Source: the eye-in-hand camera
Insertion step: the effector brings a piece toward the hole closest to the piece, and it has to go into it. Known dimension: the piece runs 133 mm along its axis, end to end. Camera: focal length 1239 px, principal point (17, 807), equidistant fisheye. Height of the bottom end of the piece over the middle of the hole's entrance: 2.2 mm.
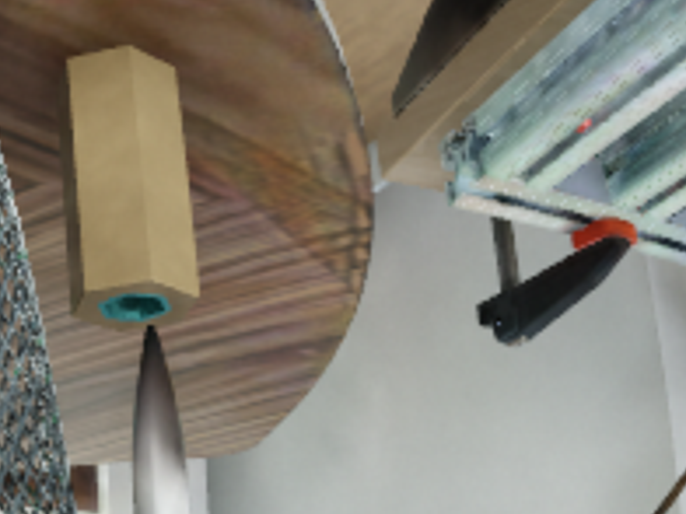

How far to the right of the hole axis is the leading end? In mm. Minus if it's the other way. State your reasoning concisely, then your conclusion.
Leading end at (150, 327), hole at (134, 307)
Gap along the axis ≈ 2.2 mm
Pushed straight in, it lands at (149, 314)
Its miss has a component of 14.4 px to the right
Scale that way ≈ 6.51 px/mm
Offset = 14.4 / 6.51 = 2.2 mm
Answer: 2.2

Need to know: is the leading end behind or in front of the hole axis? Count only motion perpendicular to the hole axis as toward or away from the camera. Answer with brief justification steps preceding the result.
Leading end at (150, 327), hole at (134, 307)
Gap along the axis ≈ 2.2 mm
Pushed straight in, it lands at (149, 314)
Its miss has a component of 7.6 px away from the viewer
Scale that way ≈ 2.52 px/mm
Offset = 7.6 / 2.52 = 3.0 mm
Answer: behind

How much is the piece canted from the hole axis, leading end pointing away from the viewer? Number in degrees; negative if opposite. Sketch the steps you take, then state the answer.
If it were straight, the piece would be seen about 67° from end-on
It's seen about 62° from end-on
Its tail end leans 67 - 62 = 5° toward the viewer, so its leading end points away from the viewer
Answer: 5
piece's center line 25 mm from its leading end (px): (160, 474)
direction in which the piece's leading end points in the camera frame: [-0.02, -0.99, 0.11]
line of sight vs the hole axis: 66°
